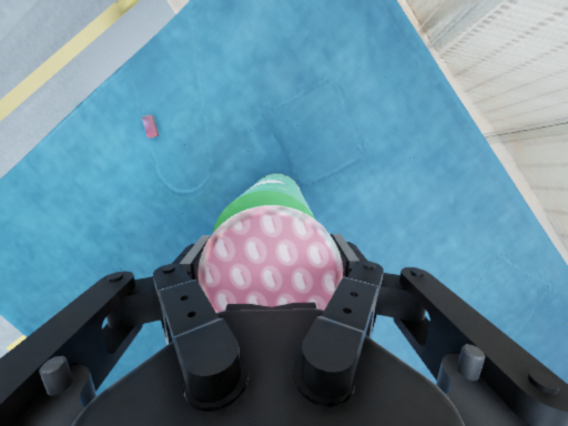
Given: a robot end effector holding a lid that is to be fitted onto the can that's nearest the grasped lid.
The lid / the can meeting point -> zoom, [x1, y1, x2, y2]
[180, 140, 400, 360]
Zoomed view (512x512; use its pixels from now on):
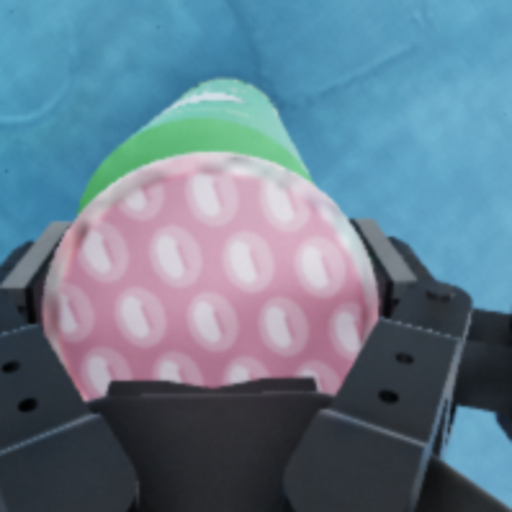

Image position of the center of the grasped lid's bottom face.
(213, 313)

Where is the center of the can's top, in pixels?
(202, 245)

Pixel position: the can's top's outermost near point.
(218, 117)

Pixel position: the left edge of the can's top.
(73, 229)

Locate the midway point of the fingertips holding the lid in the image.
(214, 253)

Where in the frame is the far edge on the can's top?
(186, 363)

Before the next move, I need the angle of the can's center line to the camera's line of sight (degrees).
17

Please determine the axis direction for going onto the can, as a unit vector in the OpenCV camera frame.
[-0.01, -0.17, 0.99]

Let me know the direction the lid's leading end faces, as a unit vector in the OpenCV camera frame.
[-0.04, -0.16, 0.99]

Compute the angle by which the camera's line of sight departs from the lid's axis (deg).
23

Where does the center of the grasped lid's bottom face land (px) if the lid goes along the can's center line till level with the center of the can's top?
(217, 264)

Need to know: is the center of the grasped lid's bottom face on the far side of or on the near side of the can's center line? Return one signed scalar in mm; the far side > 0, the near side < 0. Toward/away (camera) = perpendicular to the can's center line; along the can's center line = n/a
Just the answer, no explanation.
+4.7

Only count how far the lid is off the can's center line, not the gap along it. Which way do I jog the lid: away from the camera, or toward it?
toward

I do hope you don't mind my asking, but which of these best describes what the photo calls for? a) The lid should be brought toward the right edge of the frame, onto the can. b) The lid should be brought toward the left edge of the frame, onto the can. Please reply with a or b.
b

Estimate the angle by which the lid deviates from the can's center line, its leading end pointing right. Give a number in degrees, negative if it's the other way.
-2
